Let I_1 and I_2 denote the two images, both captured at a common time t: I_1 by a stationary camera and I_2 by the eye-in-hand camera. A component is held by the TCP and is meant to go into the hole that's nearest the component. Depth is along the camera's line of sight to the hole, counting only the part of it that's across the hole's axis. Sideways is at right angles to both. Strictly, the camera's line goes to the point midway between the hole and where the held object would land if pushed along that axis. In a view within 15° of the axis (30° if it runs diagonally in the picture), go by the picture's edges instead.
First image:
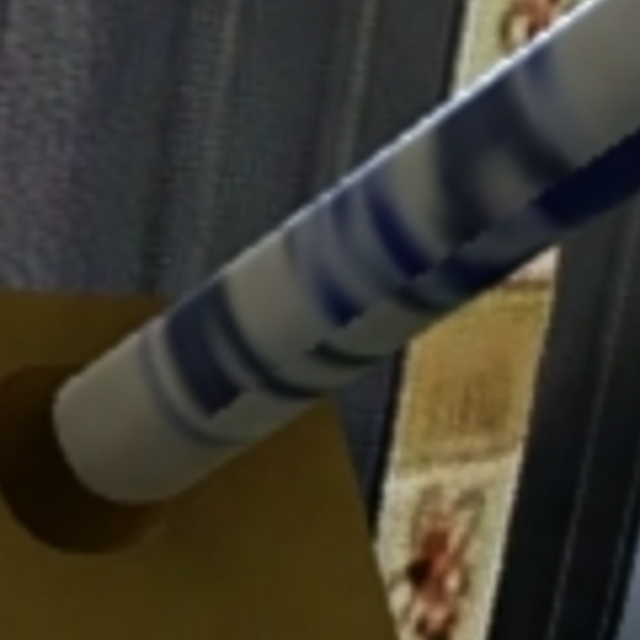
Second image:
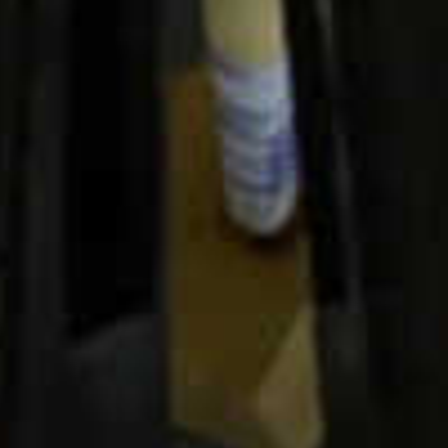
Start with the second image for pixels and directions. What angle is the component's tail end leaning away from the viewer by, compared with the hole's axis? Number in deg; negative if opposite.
-6

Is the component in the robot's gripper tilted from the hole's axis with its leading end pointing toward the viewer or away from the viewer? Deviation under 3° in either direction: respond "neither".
Away

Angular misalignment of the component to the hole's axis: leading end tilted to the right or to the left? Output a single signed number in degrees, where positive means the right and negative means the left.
-4

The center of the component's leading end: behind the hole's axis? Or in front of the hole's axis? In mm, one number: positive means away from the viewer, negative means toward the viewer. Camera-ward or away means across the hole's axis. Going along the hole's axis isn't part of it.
+0.3
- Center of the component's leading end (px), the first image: (114,445)
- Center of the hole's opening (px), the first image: (83,457)
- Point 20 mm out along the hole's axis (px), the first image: (371,319)
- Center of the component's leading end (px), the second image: (260,200)
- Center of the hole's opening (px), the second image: (264,209)
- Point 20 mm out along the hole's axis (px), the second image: (241,157)
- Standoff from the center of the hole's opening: 2.6 mm
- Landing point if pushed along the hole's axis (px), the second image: (263,206)
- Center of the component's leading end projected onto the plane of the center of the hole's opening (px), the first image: (80,462)
